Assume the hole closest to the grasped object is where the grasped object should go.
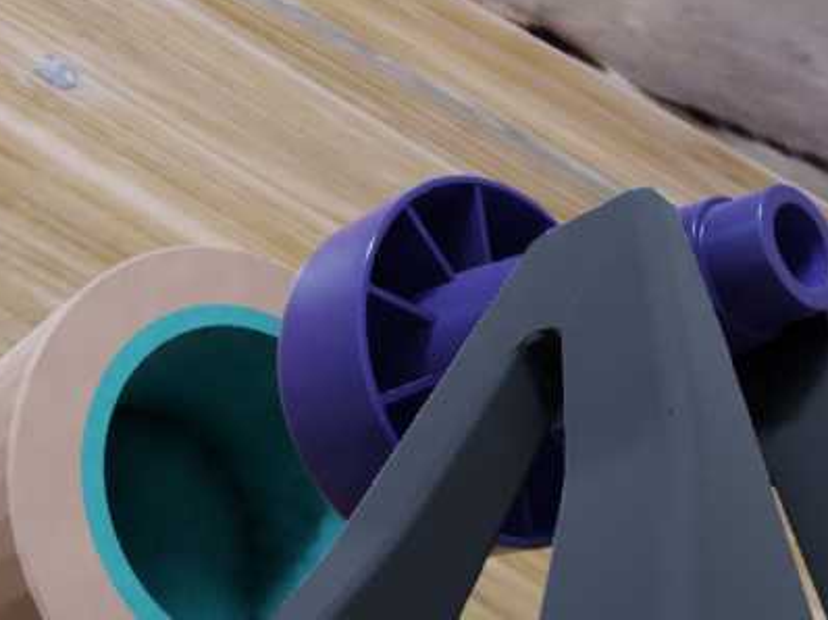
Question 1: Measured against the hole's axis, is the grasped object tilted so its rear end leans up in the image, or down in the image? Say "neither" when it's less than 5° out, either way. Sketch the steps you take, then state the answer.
Leading end at (404, 387)
30 mm back along its center line: (617, 311)
If it were straight, that would be at (603, 274)
The difference has a component of 39.6 px down in the image
At about 11.5 px/mm, that's 39.6 / 11.5 = 3.4 mm
Its rear end leans asin(3.4 / 30) = 7° that way, so its leading end points up in the image
=> Down
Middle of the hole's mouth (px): (251, 479)
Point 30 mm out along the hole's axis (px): (400, 395)
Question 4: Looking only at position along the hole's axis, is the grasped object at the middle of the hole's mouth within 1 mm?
No
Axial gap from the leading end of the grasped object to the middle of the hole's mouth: 31.6 mm
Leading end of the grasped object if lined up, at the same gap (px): (410, 390)
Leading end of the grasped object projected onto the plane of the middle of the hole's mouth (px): (246, 477)
